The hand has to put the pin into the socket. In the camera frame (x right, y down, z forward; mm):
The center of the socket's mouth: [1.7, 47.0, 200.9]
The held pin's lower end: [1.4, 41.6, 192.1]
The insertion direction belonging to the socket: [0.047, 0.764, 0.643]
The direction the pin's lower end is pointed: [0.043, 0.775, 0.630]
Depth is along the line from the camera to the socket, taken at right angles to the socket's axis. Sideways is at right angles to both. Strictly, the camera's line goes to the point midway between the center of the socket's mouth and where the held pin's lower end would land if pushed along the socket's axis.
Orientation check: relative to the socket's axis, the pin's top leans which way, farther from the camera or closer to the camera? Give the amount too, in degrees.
Farther, 1°

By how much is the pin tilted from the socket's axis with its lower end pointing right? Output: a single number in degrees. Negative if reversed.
0

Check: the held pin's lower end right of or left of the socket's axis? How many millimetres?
0.0 mm

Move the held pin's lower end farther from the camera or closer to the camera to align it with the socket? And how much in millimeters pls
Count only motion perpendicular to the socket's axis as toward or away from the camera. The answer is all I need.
Farther, 3.2 mm
